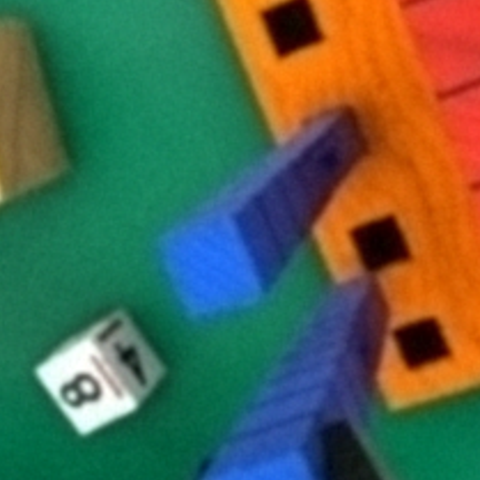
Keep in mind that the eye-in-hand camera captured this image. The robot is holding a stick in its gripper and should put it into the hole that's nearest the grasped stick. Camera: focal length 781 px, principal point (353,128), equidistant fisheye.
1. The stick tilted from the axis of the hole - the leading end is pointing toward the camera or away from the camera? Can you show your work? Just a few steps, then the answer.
If it were straight, the stick would be seen about 24° from end-on
It's seen about 12° from end-on
Its tail end leans 24 - 12 = 12° toward the camera, so its leading end points away from the camera
Answer: Away
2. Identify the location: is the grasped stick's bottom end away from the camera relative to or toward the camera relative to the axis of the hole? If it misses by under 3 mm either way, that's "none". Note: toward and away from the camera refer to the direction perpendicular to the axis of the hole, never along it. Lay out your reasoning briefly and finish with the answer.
Leading end at (361,298), hole at (380,244)
Gap along the axis ≈ 15.9 mm
Pushed straight in, it lands at (368,279)
Its miss has a component of 37.2 px away from the camera
Scale that way ≈ 2.99 px/mm
Offset = 37.2 / 2.99 = 12.4 mm
Answer: Away
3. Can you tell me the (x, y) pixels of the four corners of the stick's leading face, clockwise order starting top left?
(330,285), (374,268), (392,312), (348,328)
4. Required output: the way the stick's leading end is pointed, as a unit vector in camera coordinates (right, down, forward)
[0.09, 0.02, 1.00]
